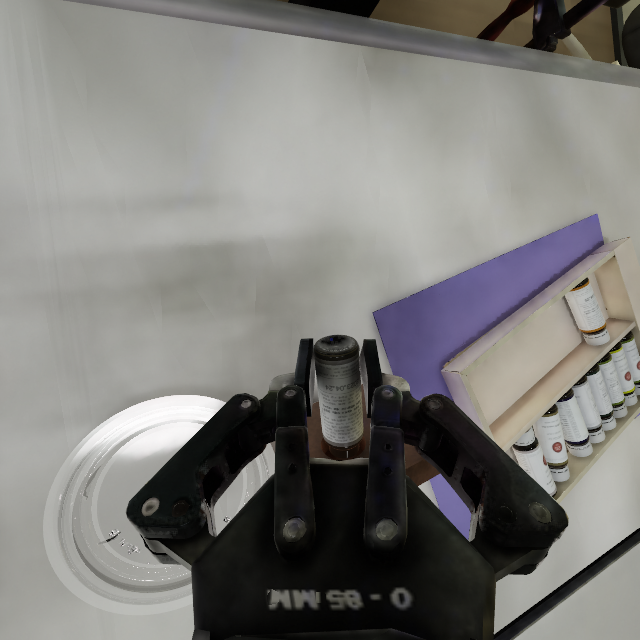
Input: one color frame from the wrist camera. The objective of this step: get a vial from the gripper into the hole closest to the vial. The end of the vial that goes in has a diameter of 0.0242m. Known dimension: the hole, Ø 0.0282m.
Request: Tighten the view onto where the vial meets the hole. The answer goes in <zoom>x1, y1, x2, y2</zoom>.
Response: <zoom>250, 310, 450, 510</zoom>
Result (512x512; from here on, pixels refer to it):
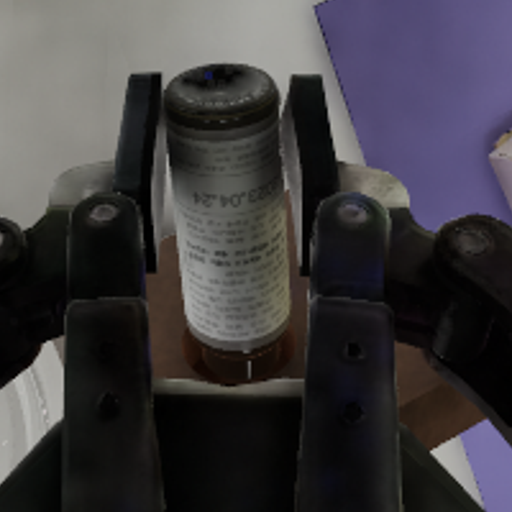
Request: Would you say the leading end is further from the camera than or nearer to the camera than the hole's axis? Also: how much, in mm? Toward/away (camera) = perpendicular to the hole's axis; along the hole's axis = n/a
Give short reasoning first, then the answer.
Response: Leading end at [241, 350], hole at [238, 340]
Gap along the axis ≈ 3.8 mm
Pushed straight in, it lands at [242, 363]
Its miss has a component of 22.9 px nearer to the camera
Scale that way ≈ 3.03 px/mm
Offset = 22.9 / 3.03 = 7.6 mm
=> 7.6 mm nearer
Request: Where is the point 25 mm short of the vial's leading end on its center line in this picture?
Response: [234, 264]
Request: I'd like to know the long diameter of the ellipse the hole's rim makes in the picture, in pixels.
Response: 115
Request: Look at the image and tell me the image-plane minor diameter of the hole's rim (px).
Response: 83
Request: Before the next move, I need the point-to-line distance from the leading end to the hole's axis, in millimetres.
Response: 7.6
